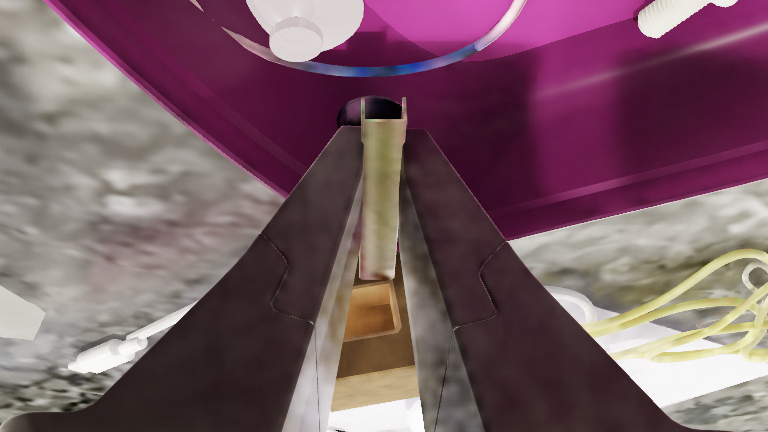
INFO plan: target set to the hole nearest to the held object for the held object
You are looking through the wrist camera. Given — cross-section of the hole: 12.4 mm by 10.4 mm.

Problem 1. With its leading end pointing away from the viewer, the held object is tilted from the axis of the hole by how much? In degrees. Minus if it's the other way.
-4
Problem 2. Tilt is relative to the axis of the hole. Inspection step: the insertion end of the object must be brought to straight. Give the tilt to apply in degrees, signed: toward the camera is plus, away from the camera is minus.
-4°
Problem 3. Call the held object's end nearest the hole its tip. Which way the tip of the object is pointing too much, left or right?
It points too much to the left.
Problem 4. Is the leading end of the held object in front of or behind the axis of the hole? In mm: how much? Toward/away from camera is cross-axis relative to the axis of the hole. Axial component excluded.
5.6 mm behind
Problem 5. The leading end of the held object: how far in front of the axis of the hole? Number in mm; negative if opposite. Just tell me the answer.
-5.6
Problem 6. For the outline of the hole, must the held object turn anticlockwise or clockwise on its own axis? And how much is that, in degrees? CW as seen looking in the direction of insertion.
9° anticlockwise
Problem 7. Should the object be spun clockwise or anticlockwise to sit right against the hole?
anticlockwise
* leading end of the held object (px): [376, 268]
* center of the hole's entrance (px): [363, 311]
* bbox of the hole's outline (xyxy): [330, 283, 398, 339]
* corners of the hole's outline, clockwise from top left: [330, 293], [389, 283], [398, 329], [337, 339]
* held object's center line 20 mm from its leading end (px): [379, 212]
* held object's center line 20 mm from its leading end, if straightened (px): [372, 220]
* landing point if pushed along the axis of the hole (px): [377, 284]
